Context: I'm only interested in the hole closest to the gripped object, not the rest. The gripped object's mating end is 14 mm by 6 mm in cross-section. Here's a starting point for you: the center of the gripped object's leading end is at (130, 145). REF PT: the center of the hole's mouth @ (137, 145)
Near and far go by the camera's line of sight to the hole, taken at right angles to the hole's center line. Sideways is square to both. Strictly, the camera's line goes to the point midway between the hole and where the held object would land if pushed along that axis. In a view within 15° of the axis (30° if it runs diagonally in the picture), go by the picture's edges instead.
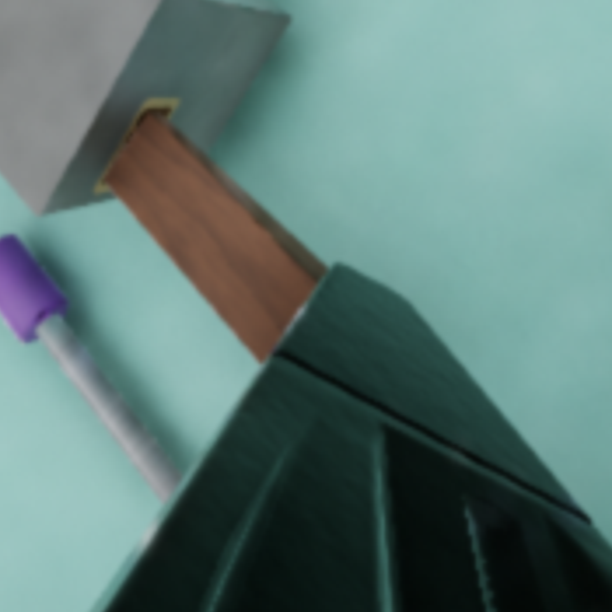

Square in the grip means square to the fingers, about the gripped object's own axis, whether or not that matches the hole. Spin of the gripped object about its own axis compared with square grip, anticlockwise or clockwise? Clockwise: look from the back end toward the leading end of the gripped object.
Clockwise
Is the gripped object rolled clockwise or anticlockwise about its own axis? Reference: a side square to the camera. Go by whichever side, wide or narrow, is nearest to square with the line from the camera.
Anticlockwise
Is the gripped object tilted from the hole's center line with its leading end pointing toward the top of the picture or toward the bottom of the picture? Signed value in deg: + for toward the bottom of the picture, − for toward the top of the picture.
-1.0
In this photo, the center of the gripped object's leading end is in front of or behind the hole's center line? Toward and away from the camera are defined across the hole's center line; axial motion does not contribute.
In front
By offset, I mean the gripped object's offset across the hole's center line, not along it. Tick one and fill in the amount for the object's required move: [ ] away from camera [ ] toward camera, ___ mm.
Away from camera, 5.2 mm
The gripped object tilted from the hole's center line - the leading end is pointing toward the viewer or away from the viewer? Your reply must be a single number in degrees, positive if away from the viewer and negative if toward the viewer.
1.1
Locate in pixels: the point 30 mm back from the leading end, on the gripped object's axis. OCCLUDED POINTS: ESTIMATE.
(262, 281)
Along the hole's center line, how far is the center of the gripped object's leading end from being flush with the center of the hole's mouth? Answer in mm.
1.8 mm
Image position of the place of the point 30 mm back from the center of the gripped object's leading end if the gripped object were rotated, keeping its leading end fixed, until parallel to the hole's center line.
(266, 279)
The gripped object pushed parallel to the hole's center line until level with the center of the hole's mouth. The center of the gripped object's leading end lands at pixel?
(123, 138)
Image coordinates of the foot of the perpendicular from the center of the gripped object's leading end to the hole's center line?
(143, 152)
